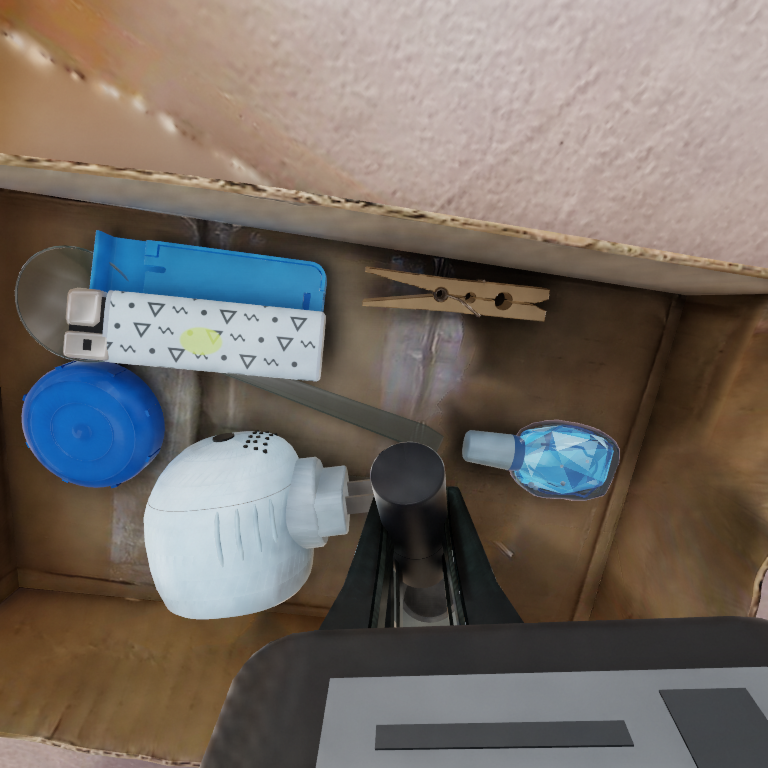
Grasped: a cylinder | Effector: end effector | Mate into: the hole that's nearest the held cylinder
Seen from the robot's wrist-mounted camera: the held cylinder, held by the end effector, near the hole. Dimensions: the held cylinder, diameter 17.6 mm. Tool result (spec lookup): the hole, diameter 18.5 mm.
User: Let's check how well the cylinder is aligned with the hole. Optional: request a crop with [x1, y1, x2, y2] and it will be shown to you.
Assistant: [320, 390, 580, 650]
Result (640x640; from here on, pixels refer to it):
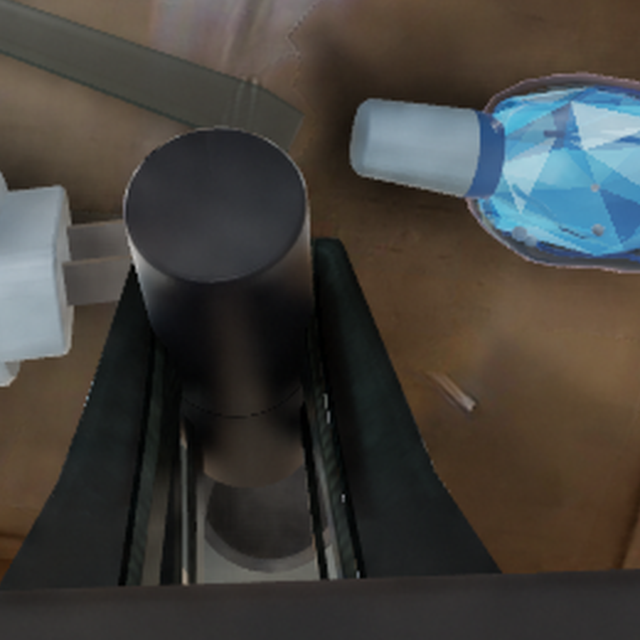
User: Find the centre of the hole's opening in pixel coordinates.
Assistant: (268, 487)
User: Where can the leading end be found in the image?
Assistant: (248, 418)
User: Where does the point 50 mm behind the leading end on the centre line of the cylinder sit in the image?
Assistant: (215, 204)
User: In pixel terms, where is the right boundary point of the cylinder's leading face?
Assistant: (318, 409)
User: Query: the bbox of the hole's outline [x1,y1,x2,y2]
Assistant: [200, 420, 336, 559]
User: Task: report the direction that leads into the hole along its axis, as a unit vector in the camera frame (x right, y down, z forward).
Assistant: [0.12, 0.68, 0.72]
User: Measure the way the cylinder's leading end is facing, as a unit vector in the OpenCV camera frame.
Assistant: [0.12, 0.68, 0.73]
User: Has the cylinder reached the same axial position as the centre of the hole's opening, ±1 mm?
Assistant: no
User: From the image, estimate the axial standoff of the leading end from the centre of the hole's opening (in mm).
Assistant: 18.2 mm
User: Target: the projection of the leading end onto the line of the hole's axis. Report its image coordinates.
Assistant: (260, 432)
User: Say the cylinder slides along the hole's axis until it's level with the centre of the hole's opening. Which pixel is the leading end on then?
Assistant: (256, 474)
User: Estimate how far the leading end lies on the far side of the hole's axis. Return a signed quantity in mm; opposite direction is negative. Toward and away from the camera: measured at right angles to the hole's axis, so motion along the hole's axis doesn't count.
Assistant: 1.9
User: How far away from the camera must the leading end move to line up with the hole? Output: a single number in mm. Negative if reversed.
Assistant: -1.9
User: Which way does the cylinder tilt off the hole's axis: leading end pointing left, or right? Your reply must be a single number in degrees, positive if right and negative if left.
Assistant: 0
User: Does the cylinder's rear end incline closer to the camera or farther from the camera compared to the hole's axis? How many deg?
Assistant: closer, 1°
